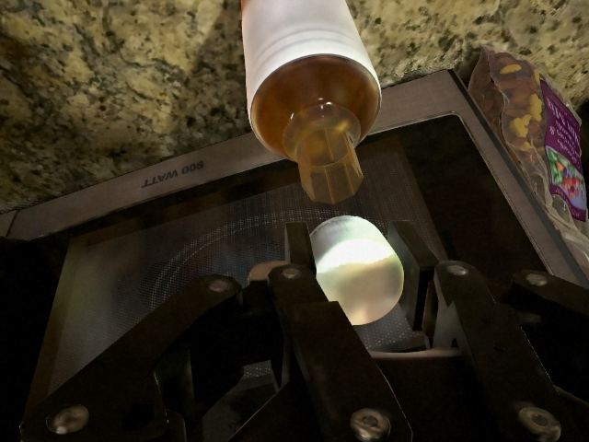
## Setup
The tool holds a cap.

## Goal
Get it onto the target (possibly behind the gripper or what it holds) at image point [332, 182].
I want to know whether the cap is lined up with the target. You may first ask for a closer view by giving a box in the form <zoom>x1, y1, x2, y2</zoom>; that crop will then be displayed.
<zoom>210, 120, 500, 410</zoom>
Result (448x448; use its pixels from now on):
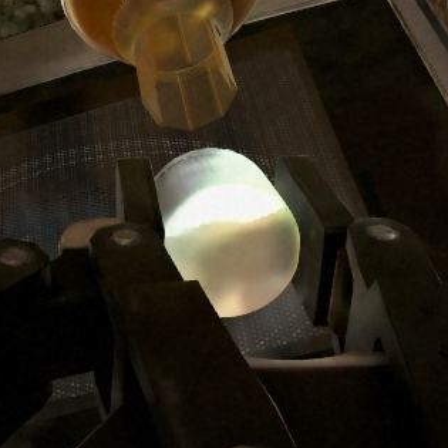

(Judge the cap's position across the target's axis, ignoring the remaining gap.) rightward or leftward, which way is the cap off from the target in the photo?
leftward

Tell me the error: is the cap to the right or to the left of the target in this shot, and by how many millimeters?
To the left, 2.1 millimeters

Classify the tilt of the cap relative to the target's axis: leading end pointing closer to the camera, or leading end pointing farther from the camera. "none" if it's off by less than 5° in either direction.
farther

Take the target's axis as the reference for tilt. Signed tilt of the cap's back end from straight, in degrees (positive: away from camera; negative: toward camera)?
-27°
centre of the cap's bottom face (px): (208, 210)
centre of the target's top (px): (190, 96)
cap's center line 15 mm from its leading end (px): (219, 239)
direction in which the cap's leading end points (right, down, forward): [-0.06, -0.34, 0.94]
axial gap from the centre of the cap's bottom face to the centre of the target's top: 38.0 mm
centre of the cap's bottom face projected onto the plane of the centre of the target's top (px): (182, 98)
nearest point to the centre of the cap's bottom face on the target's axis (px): (217, 208)
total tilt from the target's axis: 28°
